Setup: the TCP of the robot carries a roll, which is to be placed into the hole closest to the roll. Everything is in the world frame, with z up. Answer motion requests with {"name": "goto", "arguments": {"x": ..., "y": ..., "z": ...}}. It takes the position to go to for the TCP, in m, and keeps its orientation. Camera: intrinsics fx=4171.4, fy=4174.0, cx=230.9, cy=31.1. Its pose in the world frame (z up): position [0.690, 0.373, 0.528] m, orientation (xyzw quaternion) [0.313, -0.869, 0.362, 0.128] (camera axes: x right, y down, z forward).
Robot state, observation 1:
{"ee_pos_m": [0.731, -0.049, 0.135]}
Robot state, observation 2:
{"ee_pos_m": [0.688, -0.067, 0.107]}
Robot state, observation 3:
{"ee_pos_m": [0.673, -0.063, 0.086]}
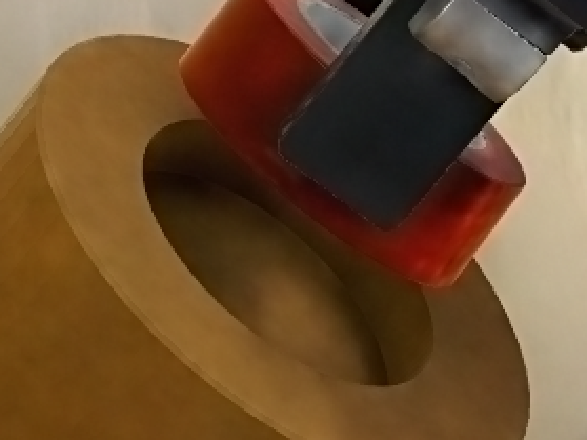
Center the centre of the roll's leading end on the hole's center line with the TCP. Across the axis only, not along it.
{"name": "goto", "arguments": {"x": 0.668, "y": -0.059, "z": 0.087}}
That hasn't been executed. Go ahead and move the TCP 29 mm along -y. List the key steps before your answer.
Now at [0.673, -0.063, 0.086]
Move by [0.000, -0.029, 0.000]
x: 0.673 + 0.000 = 0.673
y: -0.063 - 0.029 = -0.092
z: 0.086 + 0.000 = 0.086
=> {"name": "goto", "arguments": {"x": 0.673, "y": -0.092, "z": 0.086}}
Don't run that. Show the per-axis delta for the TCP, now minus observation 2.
[-0.015, 0.004, -0.021]
